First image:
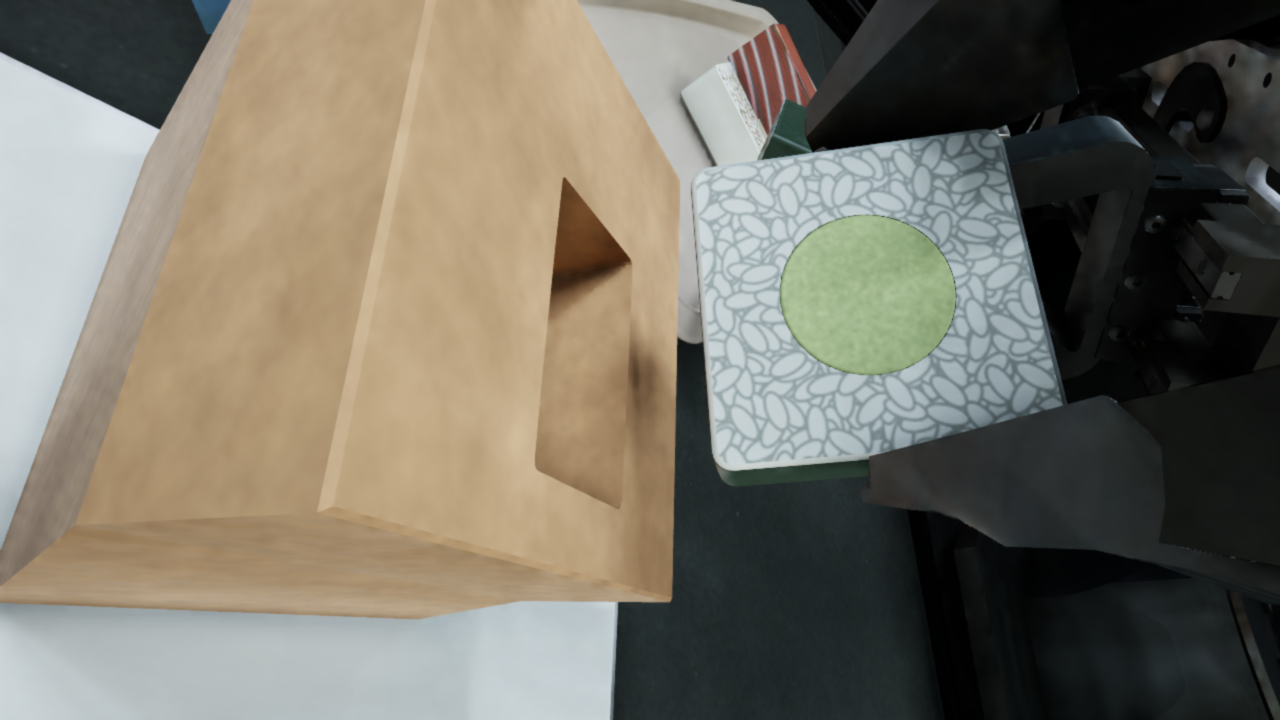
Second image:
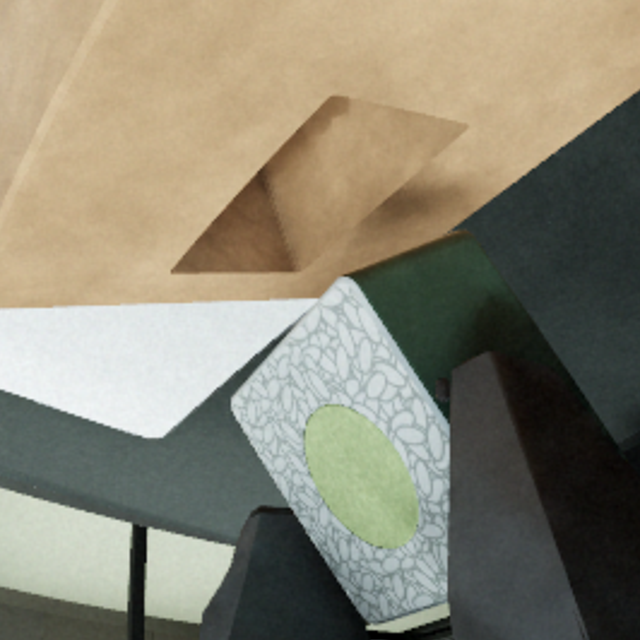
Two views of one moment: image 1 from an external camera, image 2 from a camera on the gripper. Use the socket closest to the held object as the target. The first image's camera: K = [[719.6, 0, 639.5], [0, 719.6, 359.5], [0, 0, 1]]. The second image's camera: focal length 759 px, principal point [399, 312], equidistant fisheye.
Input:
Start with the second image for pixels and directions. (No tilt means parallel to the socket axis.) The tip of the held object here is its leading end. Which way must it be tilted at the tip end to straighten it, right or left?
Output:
right
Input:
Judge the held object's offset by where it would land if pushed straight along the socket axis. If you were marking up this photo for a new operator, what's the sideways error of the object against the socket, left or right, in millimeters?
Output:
Left, 2.0 mm
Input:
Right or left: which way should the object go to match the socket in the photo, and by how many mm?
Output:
Right, 2.0 mm
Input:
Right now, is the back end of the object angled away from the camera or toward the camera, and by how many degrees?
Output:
Away from the camera, 6.8 degrees
